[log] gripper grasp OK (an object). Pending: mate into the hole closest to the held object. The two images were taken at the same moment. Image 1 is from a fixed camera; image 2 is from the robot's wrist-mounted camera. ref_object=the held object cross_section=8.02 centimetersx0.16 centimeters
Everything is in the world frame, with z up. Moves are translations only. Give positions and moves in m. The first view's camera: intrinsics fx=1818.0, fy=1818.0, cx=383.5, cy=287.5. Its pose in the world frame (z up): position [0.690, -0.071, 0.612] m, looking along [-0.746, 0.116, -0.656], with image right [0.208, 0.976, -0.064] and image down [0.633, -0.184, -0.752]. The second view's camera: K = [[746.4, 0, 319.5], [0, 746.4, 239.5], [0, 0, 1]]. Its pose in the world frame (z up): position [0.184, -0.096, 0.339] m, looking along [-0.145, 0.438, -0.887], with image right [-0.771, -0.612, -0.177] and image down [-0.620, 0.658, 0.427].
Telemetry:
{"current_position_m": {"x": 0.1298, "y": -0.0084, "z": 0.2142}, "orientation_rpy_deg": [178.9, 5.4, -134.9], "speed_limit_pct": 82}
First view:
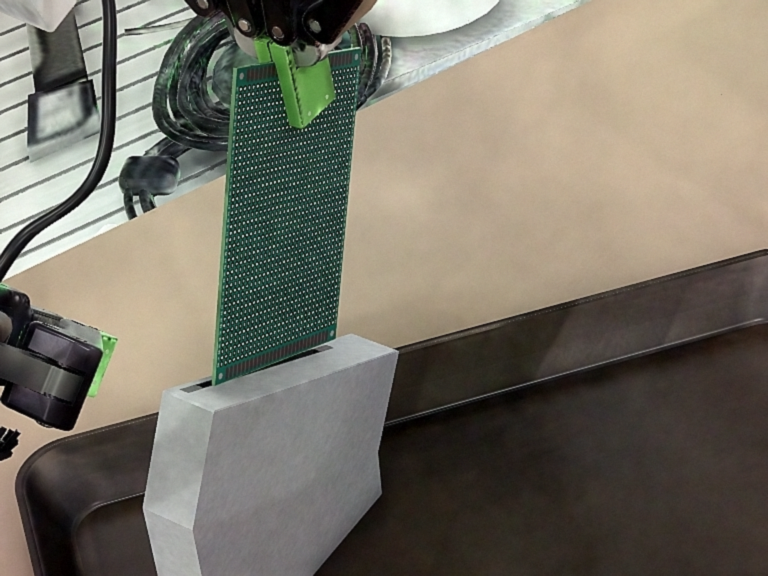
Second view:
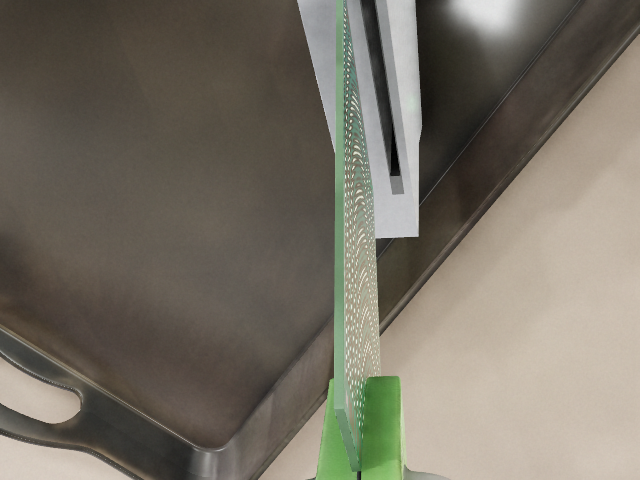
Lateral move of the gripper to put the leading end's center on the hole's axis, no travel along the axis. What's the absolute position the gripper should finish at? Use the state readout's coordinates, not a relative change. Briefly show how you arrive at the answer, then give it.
Now at {"x": 0.1298, "y": -0.0084, "z": 0.2142}
Move by {"x": -0.0052, "y": -0.0043, "z": -0.0005}
x: 0.1298 - 0.0052 = 0.1246
y: -0.0084 - 0.0043 = -0.0127
z: 0.2142 - 0.0005 = 0.2137
So: {"x": 0.1246, "y": -0.0127, "z": 0.2137}
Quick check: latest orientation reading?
[178.9, 5.4, -134.9]
